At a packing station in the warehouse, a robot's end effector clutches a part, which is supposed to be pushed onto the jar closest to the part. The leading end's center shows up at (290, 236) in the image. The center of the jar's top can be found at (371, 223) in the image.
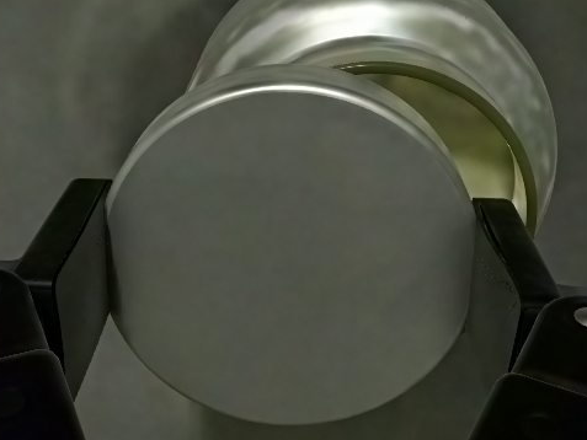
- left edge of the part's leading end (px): (114, 241)
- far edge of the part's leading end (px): (297, 385)
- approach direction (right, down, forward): [0.02, -0.37, 0.93]
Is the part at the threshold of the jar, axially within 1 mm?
yes
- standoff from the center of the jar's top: 0.9 mm
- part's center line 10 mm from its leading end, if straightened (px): (288, 262)
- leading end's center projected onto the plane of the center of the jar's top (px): (290, 233)
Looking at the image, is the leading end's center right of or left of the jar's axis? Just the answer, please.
left
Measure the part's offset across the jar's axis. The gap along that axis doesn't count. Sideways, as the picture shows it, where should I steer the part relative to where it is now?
Further right
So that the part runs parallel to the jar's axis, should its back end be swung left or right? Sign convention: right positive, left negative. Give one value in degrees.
0
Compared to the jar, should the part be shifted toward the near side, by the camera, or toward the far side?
Toward the near side, 1.7 mm.
